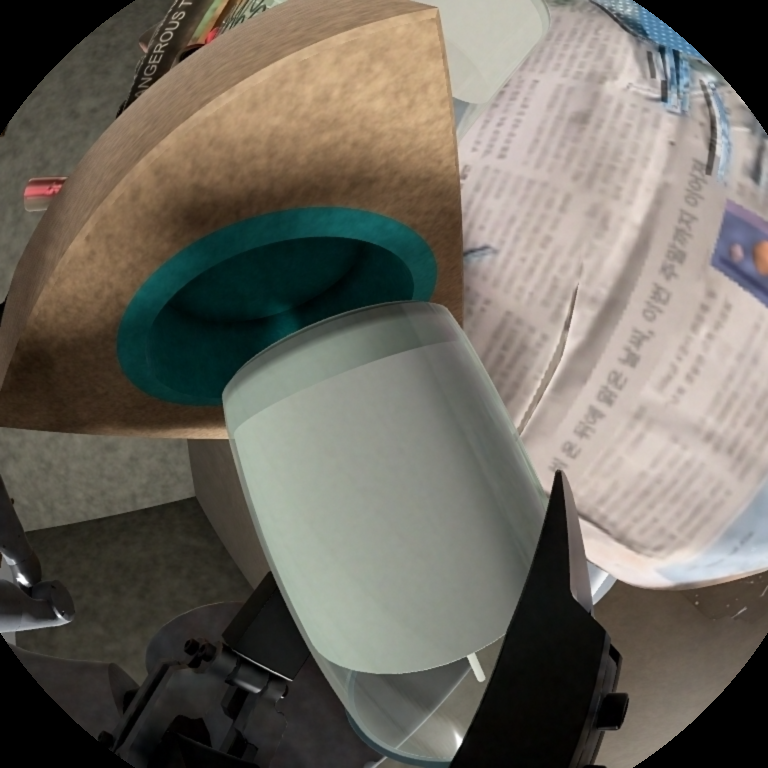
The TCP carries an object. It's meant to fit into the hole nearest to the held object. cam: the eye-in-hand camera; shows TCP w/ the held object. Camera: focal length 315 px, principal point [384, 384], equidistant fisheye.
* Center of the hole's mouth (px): [286, 340]
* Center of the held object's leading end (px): [337, 358]
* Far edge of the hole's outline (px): [306, 380]
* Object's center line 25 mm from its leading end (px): [379, 464]
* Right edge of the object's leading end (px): [441, 321]
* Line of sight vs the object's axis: 76 deg
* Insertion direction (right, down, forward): [-0.38, -0.90, 0.23]
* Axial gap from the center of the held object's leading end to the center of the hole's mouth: 8.4 mm
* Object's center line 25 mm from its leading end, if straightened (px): [379, 465]
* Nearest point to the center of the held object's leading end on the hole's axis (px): [296, 372]
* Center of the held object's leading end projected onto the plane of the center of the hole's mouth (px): [325, 327]

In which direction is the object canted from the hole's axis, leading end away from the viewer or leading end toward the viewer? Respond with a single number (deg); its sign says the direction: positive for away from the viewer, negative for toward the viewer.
-6

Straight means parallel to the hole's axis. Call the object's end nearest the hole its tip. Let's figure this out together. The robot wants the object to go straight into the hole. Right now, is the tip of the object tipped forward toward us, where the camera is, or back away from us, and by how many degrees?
Forward toward us, 6 degrees.

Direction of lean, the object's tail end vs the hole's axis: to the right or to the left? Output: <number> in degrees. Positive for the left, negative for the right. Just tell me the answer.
-1

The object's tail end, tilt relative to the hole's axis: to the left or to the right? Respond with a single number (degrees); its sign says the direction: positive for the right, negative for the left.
1
